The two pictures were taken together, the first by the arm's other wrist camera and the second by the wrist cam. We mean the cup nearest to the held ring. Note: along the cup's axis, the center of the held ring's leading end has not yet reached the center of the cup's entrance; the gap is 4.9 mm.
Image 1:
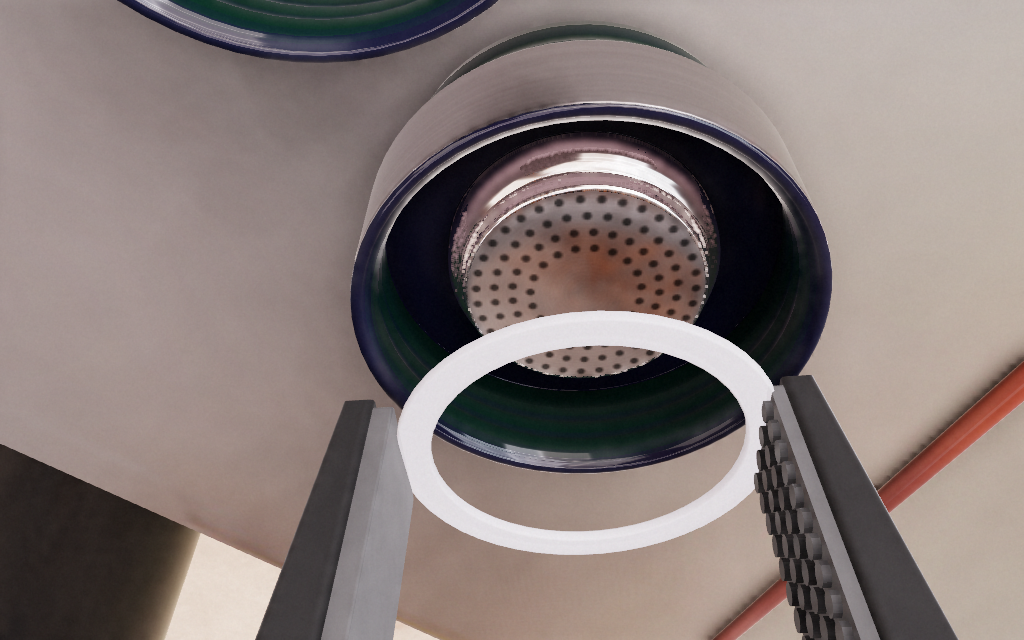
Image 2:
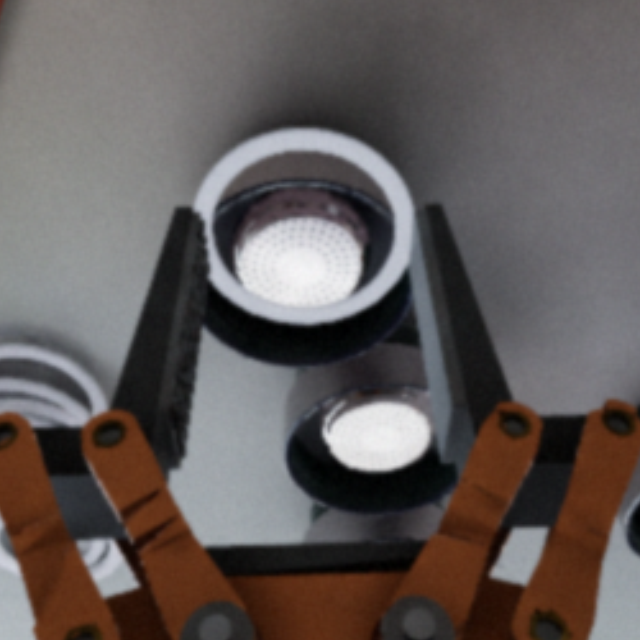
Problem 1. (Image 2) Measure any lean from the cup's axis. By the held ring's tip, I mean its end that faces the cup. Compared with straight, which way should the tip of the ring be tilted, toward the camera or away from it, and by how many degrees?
Toward the camera, 3.9°
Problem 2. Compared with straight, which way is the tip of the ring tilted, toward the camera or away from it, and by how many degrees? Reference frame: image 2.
Away from the camera, 3.9°
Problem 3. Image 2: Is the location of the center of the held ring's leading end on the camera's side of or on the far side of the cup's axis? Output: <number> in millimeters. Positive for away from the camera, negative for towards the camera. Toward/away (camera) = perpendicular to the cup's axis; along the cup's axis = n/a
-20.9
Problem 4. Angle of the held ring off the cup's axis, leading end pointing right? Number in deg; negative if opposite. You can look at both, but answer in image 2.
1.2
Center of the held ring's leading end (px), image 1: [587, 445]
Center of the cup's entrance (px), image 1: [588, 323]
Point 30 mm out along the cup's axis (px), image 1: [602, 491]
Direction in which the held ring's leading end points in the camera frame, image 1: [-0.02, -0.70, 0.71]
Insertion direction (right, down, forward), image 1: [0.01, -0.65, 0.76]
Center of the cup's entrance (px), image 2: [301, 282]
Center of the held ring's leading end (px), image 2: [304, 231]
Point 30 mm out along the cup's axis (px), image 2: [301, 355]
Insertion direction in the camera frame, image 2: [-0.04, -0.56, 0.83]
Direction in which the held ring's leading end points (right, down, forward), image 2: [-0.02, -0.50, 0.87]
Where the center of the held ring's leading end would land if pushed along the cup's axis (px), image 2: [304, 221]
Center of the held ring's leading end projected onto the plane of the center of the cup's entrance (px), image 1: [585, 422]
